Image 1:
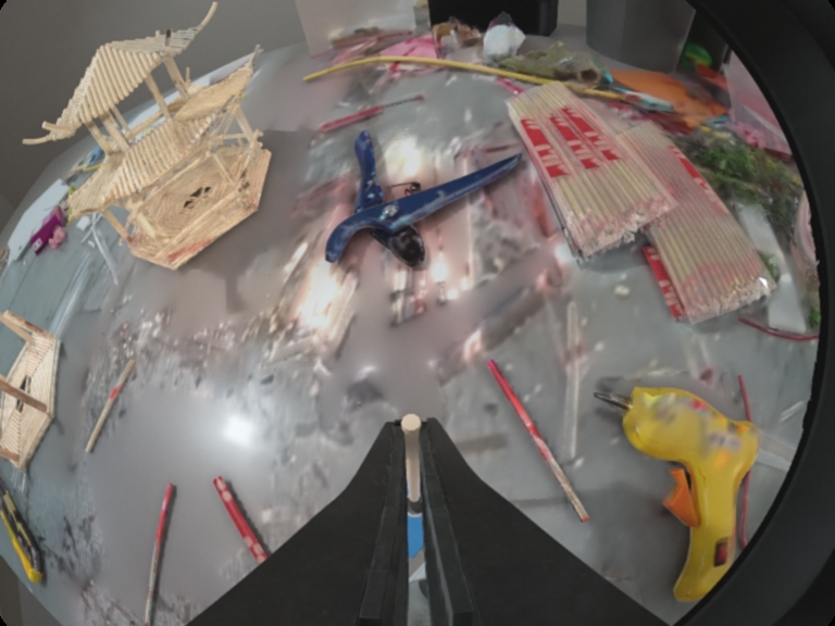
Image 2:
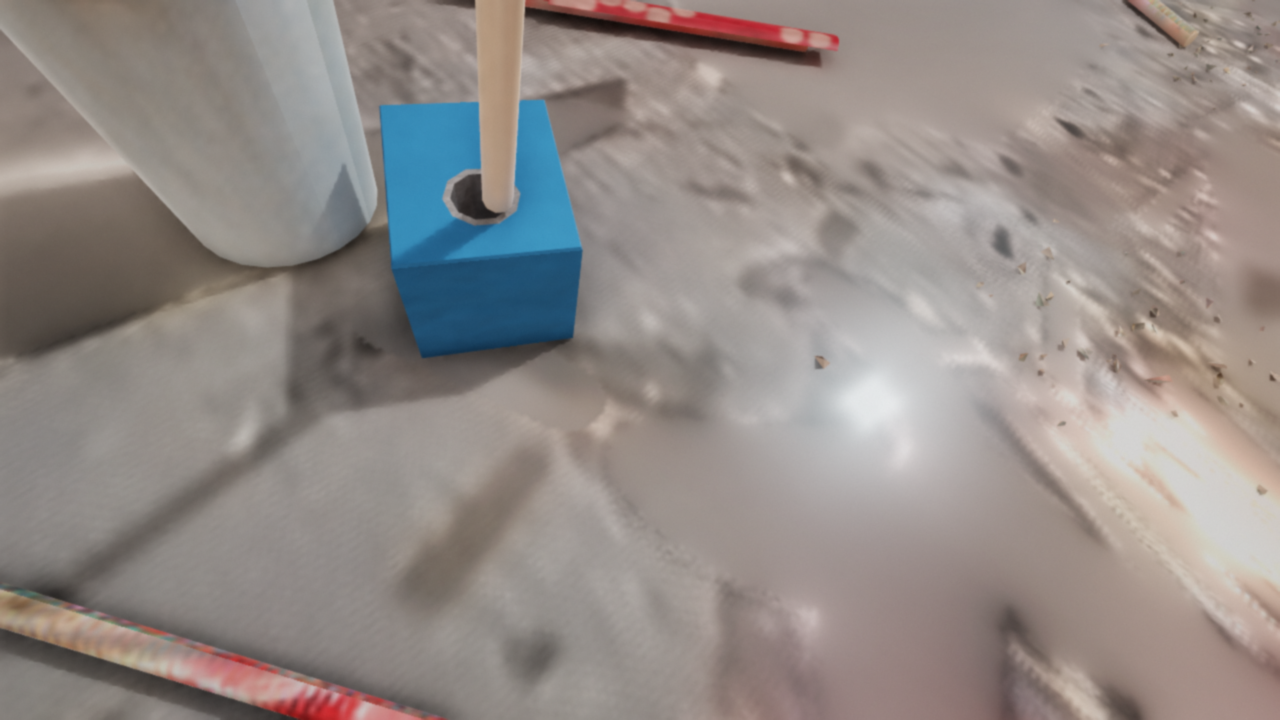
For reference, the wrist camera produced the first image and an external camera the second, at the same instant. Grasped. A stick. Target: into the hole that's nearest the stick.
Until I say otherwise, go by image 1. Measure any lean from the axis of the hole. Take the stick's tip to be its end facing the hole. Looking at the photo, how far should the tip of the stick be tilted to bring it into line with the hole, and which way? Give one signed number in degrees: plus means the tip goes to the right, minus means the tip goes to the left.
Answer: 6°
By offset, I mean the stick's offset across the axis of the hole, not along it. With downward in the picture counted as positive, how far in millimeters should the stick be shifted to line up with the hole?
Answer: +4 mm
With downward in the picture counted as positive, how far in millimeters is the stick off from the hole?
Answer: -4 mm
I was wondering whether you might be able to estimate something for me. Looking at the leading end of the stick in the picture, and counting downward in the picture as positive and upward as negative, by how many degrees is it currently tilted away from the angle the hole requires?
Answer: +12°
